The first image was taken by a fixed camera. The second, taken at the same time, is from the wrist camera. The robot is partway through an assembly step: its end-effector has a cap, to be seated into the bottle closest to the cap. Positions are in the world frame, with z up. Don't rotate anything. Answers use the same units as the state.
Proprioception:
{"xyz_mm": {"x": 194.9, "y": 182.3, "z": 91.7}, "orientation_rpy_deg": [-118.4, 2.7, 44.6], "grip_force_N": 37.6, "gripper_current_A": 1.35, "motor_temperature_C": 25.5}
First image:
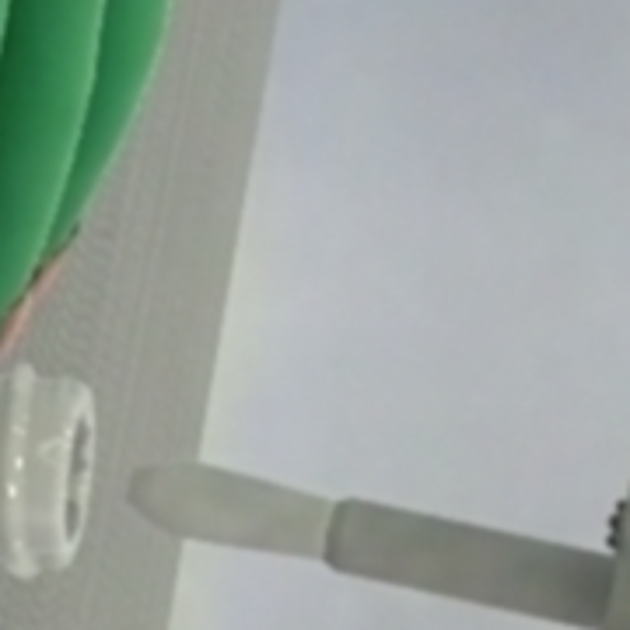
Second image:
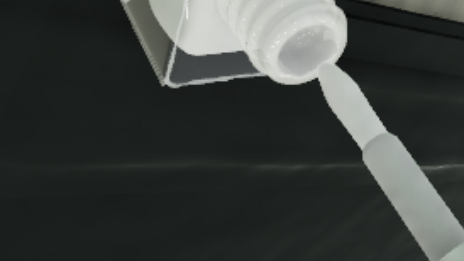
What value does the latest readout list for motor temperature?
25.5 C
